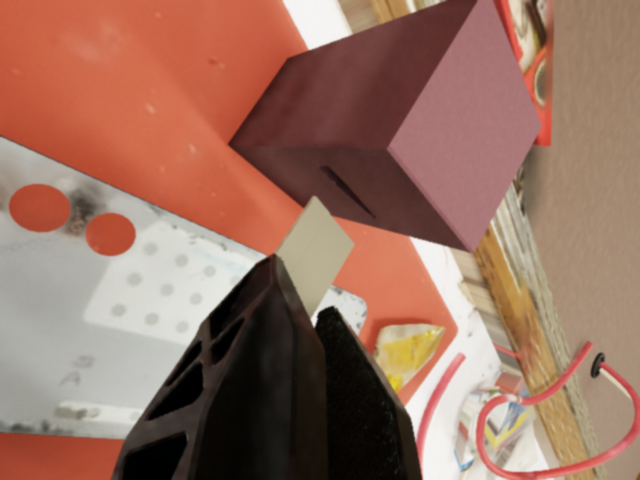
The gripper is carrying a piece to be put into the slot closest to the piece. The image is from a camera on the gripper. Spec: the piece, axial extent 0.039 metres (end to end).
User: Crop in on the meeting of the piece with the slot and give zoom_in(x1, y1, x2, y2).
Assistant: zoom_in(250, 120, 460, 330)
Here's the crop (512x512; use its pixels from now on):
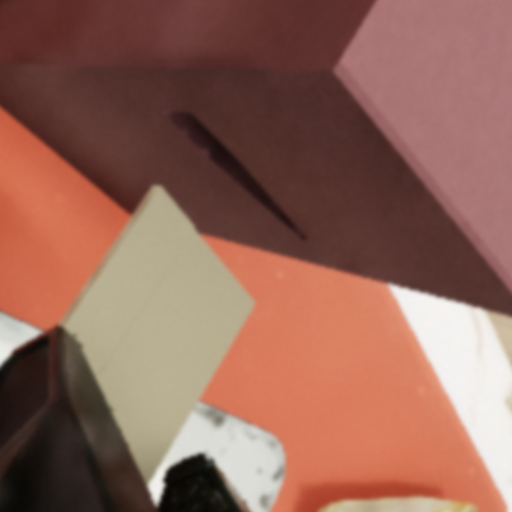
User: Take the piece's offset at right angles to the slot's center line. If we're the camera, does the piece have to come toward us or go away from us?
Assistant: toward us
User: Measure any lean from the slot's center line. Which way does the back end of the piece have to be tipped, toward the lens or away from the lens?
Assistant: Away from the lens
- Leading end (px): (208, 246)
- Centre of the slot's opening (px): (244, 180)
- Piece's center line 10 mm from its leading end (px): (161, 321)
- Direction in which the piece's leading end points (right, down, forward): [0.50, -0.79, 0.36]
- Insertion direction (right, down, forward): [0.52, -0.84, 0.15]
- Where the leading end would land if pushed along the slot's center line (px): (246, 186)
